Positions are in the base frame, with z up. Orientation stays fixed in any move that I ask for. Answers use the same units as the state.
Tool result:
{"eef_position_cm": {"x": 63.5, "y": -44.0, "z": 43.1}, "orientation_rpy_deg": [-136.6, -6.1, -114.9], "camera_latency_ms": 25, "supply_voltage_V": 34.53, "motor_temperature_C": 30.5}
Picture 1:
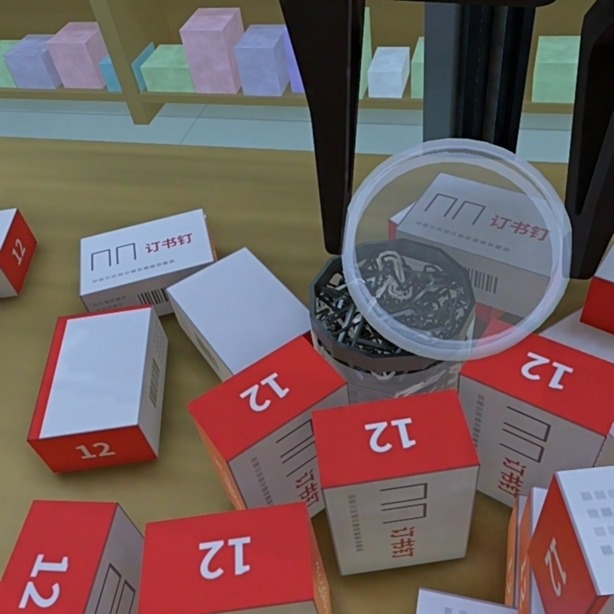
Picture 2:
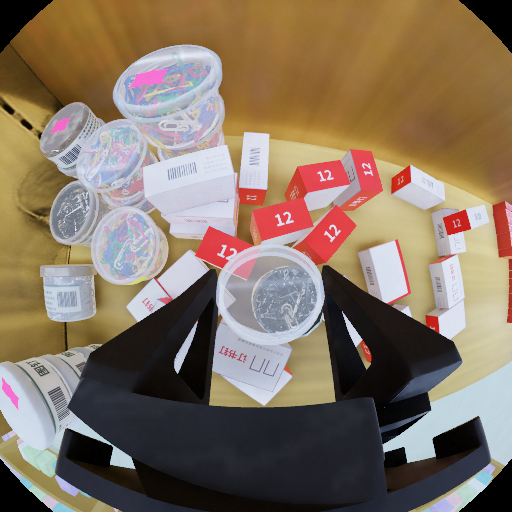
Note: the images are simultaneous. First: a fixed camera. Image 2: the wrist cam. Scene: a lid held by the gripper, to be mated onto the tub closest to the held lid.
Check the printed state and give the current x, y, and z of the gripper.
{"x": 63.5, "y": -44.0, "z": 43.1}
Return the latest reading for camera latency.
25 ms
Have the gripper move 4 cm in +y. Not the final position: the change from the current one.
{"x": 0.0, "y": 4.0, "z": 0.0}
